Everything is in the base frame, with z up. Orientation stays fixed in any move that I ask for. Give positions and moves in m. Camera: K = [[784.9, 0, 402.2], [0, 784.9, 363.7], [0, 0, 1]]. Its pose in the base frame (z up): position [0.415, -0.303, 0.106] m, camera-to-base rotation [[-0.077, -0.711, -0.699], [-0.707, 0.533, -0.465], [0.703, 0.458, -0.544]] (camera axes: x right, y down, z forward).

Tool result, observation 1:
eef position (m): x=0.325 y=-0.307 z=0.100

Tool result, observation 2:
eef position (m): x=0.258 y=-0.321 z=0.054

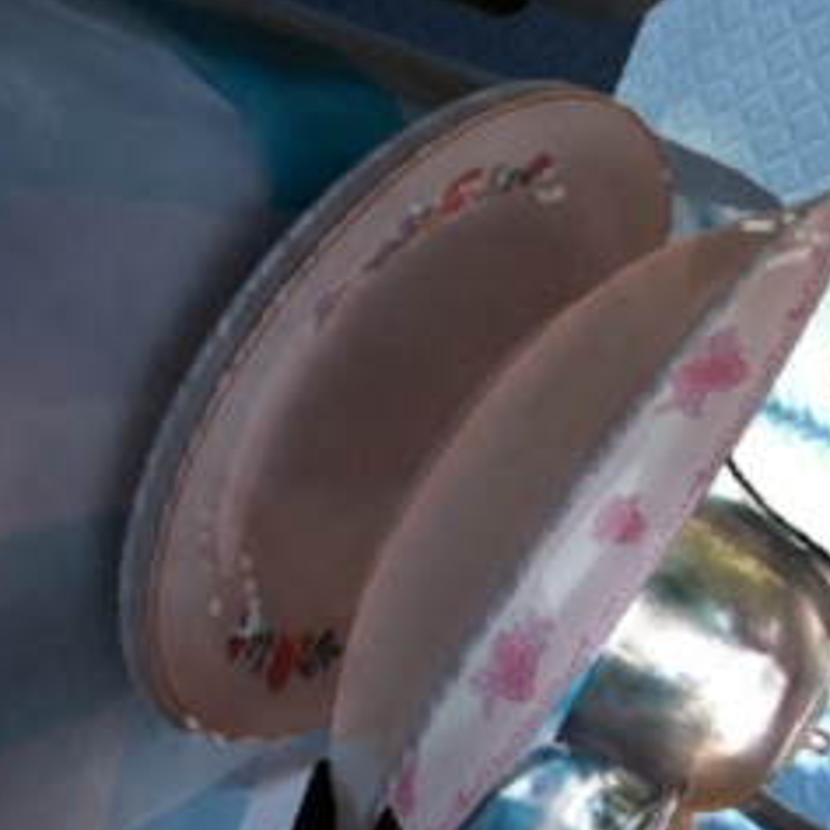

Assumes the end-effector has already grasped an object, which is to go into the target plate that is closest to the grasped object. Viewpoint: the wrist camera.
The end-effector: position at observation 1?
x=0.325 y=-0.307 z=0.100
